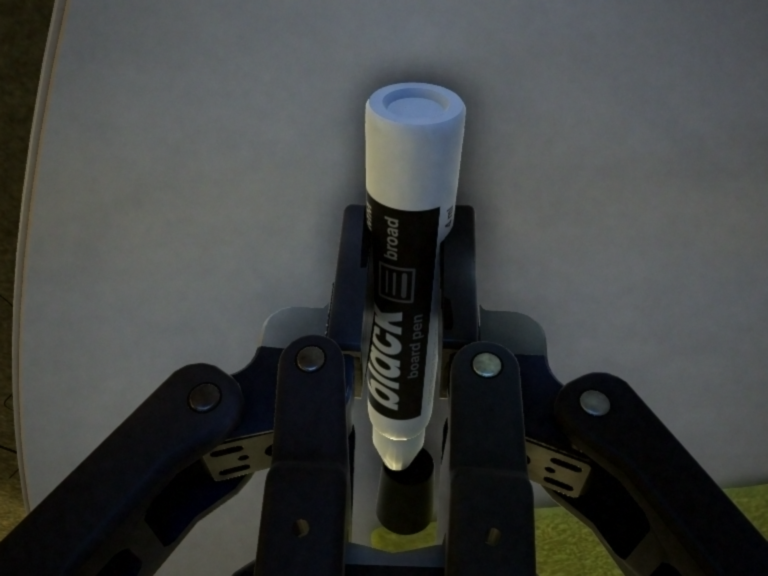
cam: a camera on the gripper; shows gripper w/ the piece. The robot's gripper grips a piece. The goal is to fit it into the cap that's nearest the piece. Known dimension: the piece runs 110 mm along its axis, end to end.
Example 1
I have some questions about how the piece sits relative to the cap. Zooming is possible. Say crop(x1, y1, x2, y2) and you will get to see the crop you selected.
crop(330, 330, 530, 530)
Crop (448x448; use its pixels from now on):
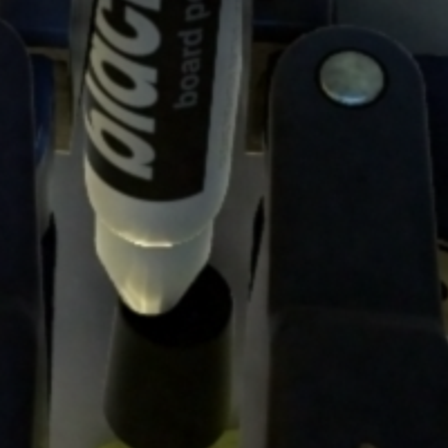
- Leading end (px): (150, 287)
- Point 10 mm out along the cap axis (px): (180, 251)
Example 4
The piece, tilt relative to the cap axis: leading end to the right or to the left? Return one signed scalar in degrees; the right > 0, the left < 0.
1
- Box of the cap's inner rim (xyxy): [119, 255, 231, 348]
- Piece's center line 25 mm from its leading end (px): (157, 162)
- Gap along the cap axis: 2.8 mm
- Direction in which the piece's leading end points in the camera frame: [-0.02, 0.76, 0.65]
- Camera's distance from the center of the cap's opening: 20.5 cm
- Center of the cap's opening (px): (175, 300)
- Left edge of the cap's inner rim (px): (119, 295)
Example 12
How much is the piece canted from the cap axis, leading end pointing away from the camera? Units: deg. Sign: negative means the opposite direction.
2
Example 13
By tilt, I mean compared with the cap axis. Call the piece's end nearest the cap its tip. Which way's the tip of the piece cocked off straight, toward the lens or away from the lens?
Away
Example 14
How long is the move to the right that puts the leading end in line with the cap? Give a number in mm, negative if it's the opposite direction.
3.4
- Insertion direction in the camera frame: [-0.03, 0.78, 0.62]
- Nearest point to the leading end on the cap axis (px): (177, 286)
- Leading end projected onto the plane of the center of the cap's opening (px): (149, 301)
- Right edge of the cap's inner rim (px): (232, 305)
